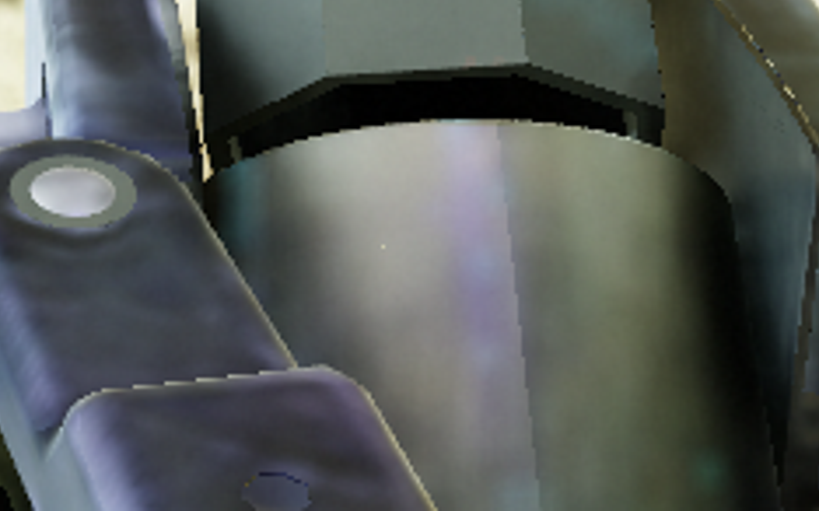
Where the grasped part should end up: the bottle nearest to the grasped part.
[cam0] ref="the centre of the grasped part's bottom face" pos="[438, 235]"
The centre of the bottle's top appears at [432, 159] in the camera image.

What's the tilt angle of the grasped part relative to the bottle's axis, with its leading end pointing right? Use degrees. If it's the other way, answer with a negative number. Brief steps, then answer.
Leading end at [438, 235]
10 mm back along its center line: [456, 409]
If it were straight, that would be at [455, 410]
The difference has a component of 0.5 px right
At about 18.68 px/mm, that's 0.5 / 18.68 = 0.0 mm
Its back end leans asin(0.0 / 10) = 0° that way
So: 0
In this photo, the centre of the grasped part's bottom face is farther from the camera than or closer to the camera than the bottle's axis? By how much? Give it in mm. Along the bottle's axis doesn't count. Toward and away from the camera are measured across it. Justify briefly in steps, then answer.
Leading end at [438, 235], bottle at [432, 159]
Gap along the axis ≈ 3.3 mm
Pushed straight on, it lands at [432, 180]
Its miss has a component of 20.8 px farther from the camera
Scale that way ≈ 6.59 px/mm
Offset = 20.8 / 6.59 = 3.2 mm
So: 3.2 mm farther
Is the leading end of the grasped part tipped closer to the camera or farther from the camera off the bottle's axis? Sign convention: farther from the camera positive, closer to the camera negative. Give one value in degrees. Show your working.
If it were straight, the grasped part would be seen about 70° from end-on
It's seen about 68° from end-on
Its back end leans 70 - 68 = 2° closer to the camera, so its leading end points farther from the camera
So: 2
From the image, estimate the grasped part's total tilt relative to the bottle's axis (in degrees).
2
